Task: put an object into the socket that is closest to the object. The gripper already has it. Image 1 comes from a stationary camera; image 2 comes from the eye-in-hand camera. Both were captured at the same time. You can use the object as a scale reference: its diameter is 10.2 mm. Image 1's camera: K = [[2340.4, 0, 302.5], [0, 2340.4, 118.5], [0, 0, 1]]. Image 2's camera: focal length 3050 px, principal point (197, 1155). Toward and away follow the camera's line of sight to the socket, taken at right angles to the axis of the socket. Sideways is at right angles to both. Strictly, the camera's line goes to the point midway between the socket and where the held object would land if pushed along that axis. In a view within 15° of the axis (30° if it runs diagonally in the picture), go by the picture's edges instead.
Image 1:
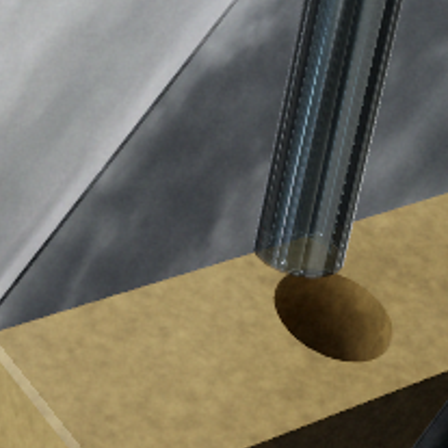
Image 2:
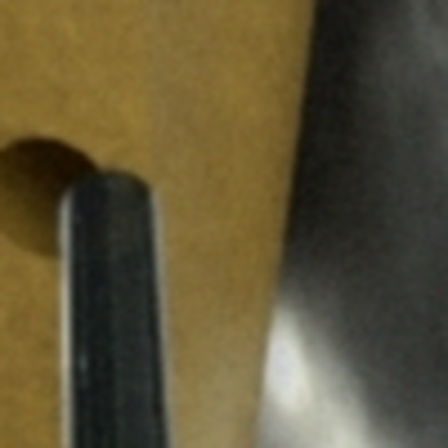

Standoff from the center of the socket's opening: 2.6 mm
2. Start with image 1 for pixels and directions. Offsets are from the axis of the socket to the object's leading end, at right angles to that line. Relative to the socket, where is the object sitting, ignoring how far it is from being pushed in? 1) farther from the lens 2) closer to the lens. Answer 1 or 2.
1
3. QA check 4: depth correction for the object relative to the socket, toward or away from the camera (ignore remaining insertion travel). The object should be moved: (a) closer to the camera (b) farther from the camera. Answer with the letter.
a
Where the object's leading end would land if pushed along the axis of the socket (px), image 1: (290, 270)
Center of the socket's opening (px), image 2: (47, 198)
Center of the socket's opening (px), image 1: (333, 314)
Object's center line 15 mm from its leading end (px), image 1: (324, 134)
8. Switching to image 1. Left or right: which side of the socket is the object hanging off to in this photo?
left
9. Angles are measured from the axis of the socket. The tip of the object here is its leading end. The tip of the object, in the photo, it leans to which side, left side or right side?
right
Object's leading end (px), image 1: (298, 253)
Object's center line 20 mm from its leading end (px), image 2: (115, 319)
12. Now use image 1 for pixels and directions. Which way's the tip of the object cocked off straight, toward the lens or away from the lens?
Toward
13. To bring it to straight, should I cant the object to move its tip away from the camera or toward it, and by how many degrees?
Tip away from the camera, 7°
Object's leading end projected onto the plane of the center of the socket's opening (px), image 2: (116, 200)
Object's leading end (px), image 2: (110, 213)
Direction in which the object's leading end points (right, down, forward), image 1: [-0.18, 0.88, 0.45]
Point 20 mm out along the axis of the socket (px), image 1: (404, 182)
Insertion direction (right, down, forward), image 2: [0.21, -0.73, 0.65]
